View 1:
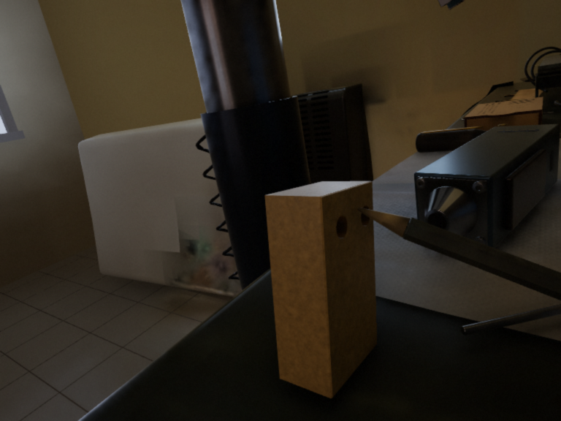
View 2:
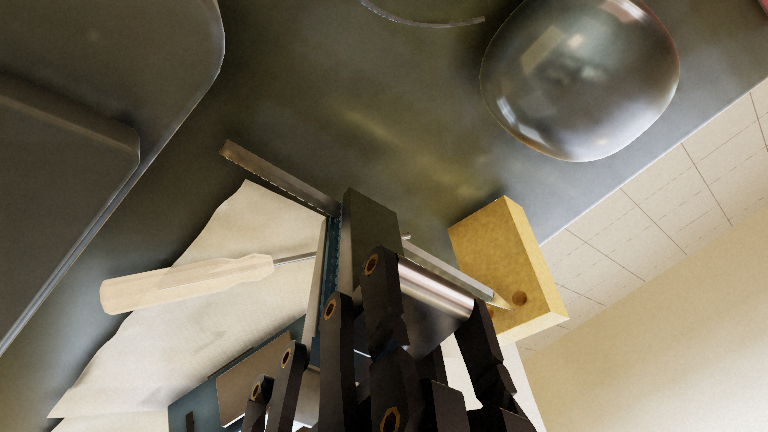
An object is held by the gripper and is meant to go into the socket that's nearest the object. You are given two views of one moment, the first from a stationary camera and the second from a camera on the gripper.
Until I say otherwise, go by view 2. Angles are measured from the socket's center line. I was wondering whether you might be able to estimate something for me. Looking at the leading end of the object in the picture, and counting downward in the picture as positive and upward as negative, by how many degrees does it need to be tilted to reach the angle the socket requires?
-8°
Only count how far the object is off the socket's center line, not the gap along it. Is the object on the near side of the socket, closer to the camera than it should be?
Yes
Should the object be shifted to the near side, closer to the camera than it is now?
No
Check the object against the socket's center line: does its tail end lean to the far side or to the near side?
far side
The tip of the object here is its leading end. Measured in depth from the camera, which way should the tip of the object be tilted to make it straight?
Away from the camera
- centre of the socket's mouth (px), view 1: (341, 227)
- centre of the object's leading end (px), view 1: (357, 208)
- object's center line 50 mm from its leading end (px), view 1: (524, 272)
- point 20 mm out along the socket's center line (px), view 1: (402, 231)
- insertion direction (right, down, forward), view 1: [-0.80, -0.04, 0.59]
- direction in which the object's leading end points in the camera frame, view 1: [-0.88, -0.36, 0.32]
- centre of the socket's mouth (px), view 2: (519, 298)
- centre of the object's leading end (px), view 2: (514, 310)
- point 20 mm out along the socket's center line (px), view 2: (499, 290)
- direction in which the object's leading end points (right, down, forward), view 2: [0.82, 0.47, 0.33]
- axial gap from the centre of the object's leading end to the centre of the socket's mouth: 4.6 mm
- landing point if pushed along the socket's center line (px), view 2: (518, 311)
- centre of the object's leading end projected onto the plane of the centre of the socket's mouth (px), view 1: (345, 208)
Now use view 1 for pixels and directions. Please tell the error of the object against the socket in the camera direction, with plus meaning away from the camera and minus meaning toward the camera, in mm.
+1.5 mm
